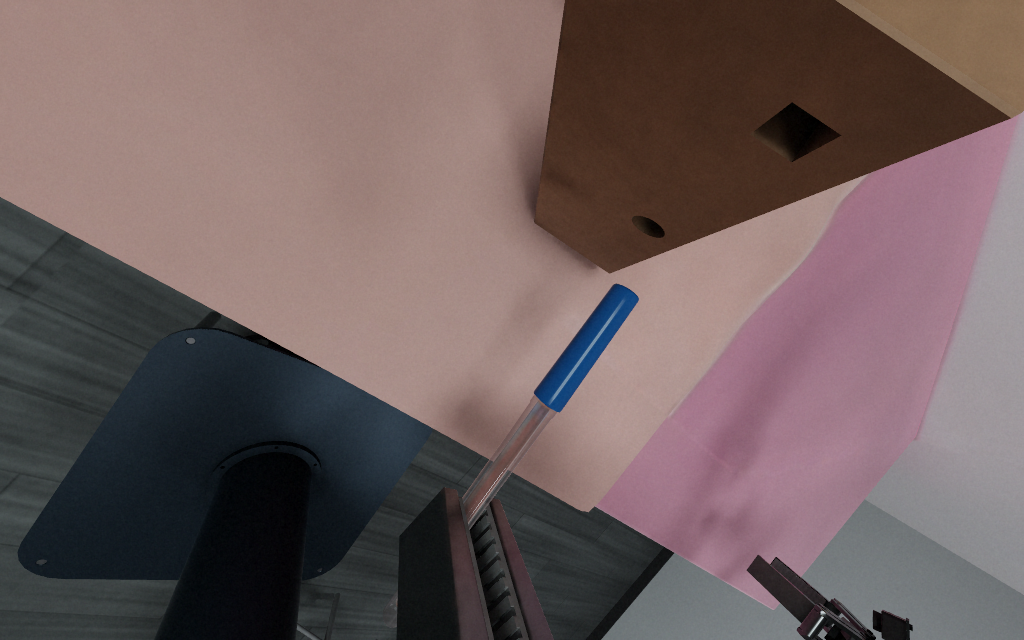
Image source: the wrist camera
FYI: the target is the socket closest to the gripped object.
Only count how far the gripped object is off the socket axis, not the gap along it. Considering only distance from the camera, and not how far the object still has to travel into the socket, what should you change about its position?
Move it farther from the camera

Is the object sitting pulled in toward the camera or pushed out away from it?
Pulled in toward the camera, 7.7 mm.

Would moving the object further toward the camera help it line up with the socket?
No

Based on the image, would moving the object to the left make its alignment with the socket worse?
No

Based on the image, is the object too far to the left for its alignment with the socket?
No

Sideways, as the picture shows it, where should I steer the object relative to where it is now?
Further left
